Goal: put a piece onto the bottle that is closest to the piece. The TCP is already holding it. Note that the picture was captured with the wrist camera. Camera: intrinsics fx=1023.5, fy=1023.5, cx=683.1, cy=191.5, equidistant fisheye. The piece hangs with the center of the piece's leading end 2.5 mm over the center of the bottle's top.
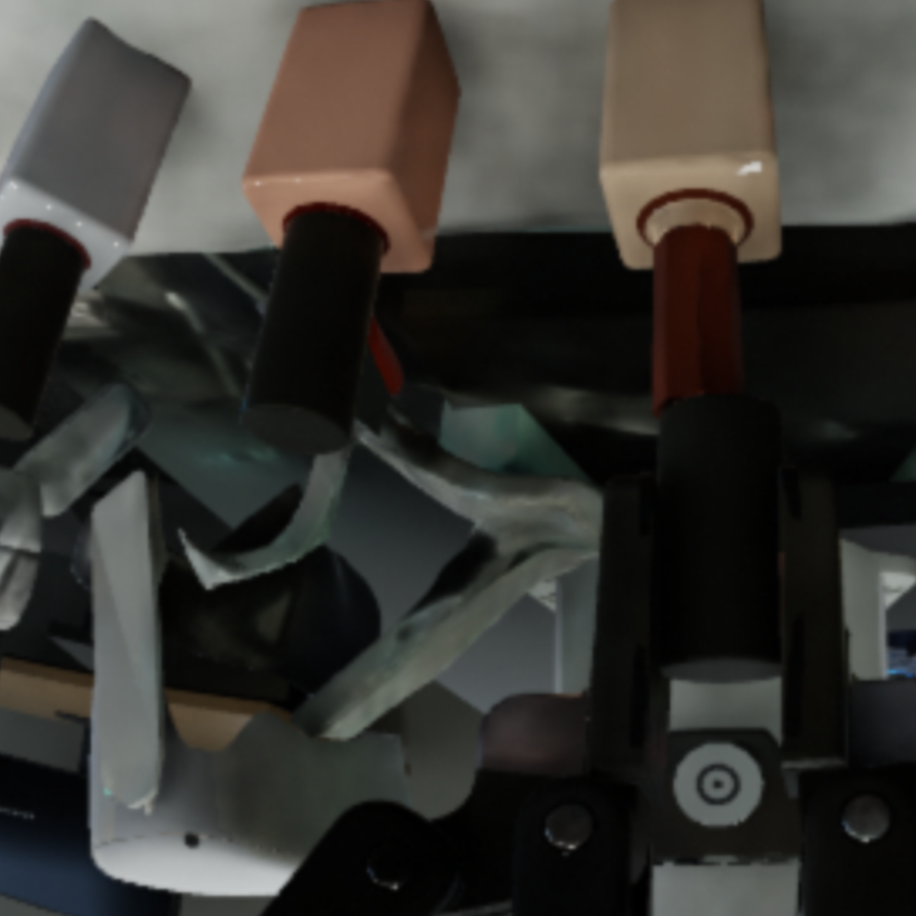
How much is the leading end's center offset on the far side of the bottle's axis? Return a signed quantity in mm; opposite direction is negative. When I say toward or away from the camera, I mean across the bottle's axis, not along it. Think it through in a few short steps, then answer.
Leading end at [721, 419], bottle at [698, 413]
Gap along the axis ≈ 2.5 mm
Pushed straight on, it lands at [721, 402]
Its miss has a component of 10.2 px to the near side
Scale that way ≈ 3.17 px/mm
Offset = 10.2 / 3.17 = 3.2 mm
Answer: -3.2
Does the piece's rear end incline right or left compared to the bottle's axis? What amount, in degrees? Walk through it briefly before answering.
Leading end at [721, 419]
30 mm back along its center line: [723, 636]
If it were straight, that would be at [727, 635]
The difference has a component of 3.9 px left
At about 8.18 px/mm, that's 3.9 / 8.18 = 0.5 mm
Its rear end leans asin(0.5 / 30) = 1° that way, so its leading end points right
Answer: 1° left
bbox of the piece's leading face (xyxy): [658, 391, 783, 443]
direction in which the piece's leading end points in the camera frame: [0.01, -0.79, 0.61]
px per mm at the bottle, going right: 7.2
